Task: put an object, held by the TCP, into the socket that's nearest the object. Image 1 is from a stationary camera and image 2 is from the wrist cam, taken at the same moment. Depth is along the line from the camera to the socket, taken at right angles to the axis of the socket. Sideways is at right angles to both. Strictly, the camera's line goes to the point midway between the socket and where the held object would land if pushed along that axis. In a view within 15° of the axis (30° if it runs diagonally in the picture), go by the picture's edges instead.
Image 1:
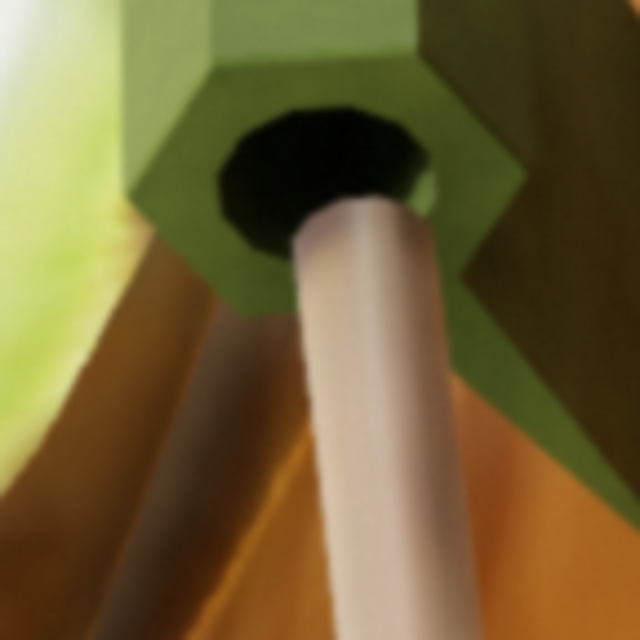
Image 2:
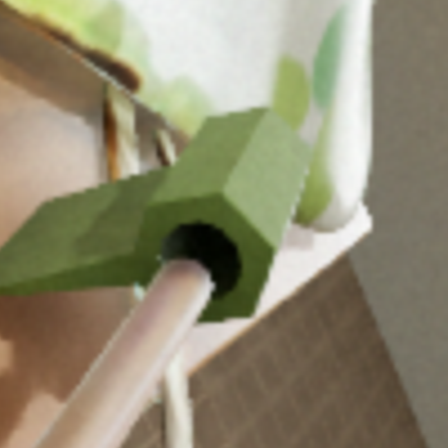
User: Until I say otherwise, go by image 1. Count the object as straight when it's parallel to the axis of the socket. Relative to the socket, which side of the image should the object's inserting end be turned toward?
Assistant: Right

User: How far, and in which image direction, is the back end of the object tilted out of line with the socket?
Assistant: 3° to the right

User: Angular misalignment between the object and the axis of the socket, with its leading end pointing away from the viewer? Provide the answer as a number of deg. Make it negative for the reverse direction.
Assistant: -3

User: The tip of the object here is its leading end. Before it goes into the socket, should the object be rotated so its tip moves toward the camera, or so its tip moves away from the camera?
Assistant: It should be rotated so its tip moves away from the camera.
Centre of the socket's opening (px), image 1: (327, 186)
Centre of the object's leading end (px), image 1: (363, 241)
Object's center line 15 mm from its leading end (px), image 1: (381, 415)
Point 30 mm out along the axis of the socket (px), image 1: (334, 520)
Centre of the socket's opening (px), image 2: (200, 262)
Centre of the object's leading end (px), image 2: (186, 282)
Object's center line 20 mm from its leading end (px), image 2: (147, 339)
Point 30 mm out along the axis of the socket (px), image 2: (156, 343)
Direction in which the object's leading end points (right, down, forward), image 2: [0.41, -0.46, 0.79]
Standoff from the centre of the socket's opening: 4 mm
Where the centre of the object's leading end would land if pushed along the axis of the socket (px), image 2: (191, 271)
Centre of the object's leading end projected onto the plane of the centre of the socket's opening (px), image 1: (361, 194)

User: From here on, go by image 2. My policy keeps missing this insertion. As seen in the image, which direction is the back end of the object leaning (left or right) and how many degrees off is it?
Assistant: Left, 3 degrees

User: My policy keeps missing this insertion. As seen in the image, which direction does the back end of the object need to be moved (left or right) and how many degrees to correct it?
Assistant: Right, 3 degrees
